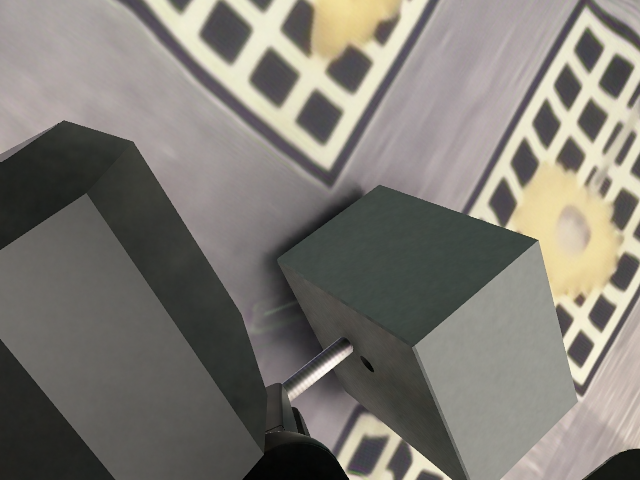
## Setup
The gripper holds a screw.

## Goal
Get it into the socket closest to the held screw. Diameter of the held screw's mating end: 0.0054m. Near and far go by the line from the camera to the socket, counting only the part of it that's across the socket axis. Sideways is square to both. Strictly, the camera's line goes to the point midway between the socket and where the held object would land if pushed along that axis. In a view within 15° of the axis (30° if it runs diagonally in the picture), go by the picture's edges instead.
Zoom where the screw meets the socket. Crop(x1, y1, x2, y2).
crop(260, 260, 410, 410)
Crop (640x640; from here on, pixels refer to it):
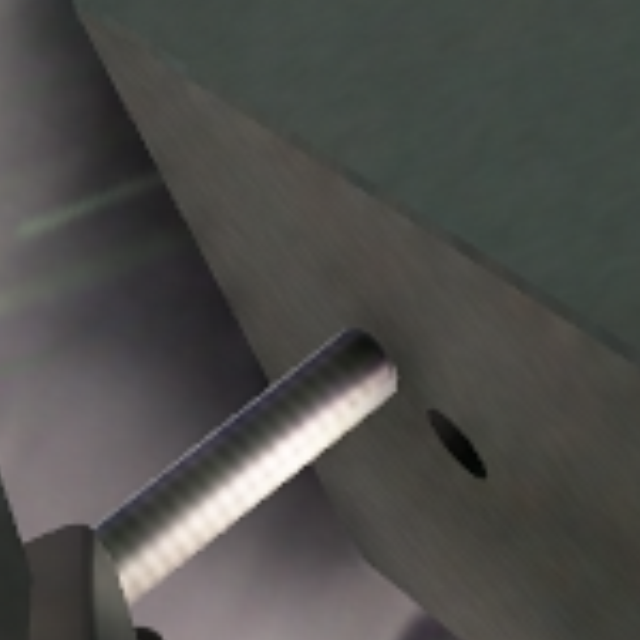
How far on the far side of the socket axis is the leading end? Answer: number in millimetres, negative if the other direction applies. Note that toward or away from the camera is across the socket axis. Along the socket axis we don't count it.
-4
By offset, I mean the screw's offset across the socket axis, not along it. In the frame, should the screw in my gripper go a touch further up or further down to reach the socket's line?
down
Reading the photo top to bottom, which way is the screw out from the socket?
Toward the top
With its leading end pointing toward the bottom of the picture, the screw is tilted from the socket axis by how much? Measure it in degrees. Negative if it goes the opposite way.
0.6
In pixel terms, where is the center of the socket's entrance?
(457, 444)
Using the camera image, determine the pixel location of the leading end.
(378, 354)
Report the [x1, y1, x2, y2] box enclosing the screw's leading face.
[351, 321, 404, 386]
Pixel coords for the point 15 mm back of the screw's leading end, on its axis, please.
(206, 490)
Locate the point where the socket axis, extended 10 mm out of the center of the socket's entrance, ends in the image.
(347, 535)
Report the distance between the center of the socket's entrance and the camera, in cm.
19.4 cm
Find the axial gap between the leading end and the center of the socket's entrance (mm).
1 mm
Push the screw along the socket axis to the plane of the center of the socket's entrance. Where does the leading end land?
(393, 341)
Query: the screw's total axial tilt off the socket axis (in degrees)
0.8°
